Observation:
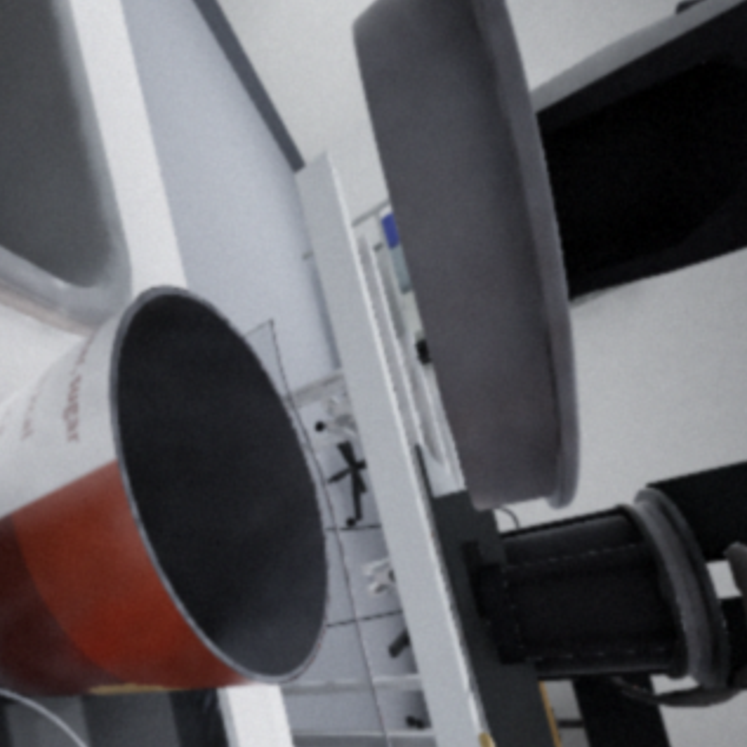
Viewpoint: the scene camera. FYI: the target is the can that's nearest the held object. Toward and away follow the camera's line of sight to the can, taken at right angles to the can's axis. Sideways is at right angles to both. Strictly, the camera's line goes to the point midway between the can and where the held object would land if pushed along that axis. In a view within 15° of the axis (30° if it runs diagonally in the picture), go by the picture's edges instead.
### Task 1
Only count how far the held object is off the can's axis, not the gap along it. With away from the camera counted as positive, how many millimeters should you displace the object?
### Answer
-11.3 mm
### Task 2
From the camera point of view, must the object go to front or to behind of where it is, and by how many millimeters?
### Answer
To front, 11.3 mm
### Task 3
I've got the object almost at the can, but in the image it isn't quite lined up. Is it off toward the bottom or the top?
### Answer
top
